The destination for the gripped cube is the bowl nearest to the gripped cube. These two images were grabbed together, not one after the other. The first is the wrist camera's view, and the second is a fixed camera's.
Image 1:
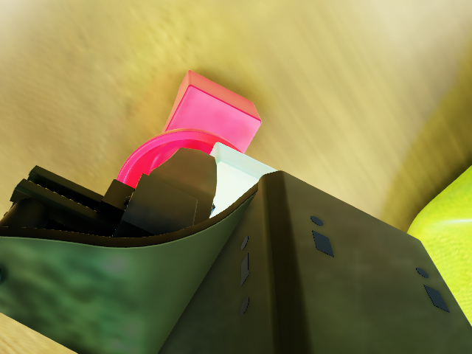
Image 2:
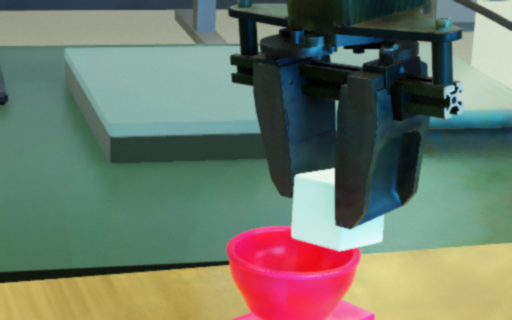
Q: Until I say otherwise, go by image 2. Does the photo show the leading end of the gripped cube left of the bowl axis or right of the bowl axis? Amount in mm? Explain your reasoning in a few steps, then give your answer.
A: Leading end at (336, 240), bowl at (293, 249)
Gap along the axis ≈ 3.4 mm
Pushed straight in, it lands at (336, 249)
Its miss has a component of 42.2 px right
Scale that way ≈ 2.84 px/mm
Offset = 42.2 / 2.84 = 14.9 mm
=> 14.9 mm right

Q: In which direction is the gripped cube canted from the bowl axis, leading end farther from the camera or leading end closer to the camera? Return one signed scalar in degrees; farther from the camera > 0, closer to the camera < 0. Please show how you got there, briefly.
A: If it were straight, the gripped cube would be seen about 69° from end-on
It's seen about 76° from end-on
Its back end leans 76 - 69 = 7° farther from the camera, so its leading end points closer to the camera
=> -7

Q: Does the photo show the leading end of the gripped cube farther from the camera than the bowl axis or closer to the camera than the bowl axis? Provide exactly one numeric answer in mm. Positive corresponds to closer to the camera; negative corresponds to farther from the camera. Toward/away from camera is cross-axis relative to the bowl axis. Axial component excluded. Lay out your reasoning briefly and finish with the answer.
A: Image 2: leading end at (336, 240), bowl at (293, 249)
Image 1: leading end at (232, 189), bowl at (188, 202)
Let g be the gap along the axis, d the offset away from image 2's camera, and s the offset to the right in image 2
s ≈ 14.8 mm
In image 2 it looks 3.8 mm out along the axis: 0.93 g + 0.36 d - 0.01 s = 3.8
In image 1 it looks -3.7 mm out along the axis: 0.44 g - 0.87 d - 0.23 s = -3.7
Solving: g = 3.4 mm, d = 2.1 mm
=> -2.1
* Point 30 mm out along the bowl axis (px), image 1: (189, 251)
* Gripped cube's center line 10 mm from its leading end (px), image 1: (234, 199)
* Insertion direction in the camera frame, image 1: [-0.09, -0.40, 0.91]
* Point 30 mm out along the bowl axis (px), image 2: (298, 168)
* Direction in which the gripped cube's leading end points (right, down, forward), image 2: [-0.05, 0.98, 0.18]
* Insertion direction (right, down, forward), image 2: [-0.04, 0.95, 0.30]
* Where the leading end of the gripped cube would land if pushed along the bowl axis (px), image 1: (231, 184)

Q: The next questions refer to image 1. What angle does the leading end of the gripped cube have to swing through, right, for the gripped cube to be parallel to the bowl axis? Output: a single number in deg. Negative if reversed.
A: -1

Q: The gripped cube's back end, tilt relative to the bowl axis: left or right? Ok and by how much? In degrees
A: 1 degree left
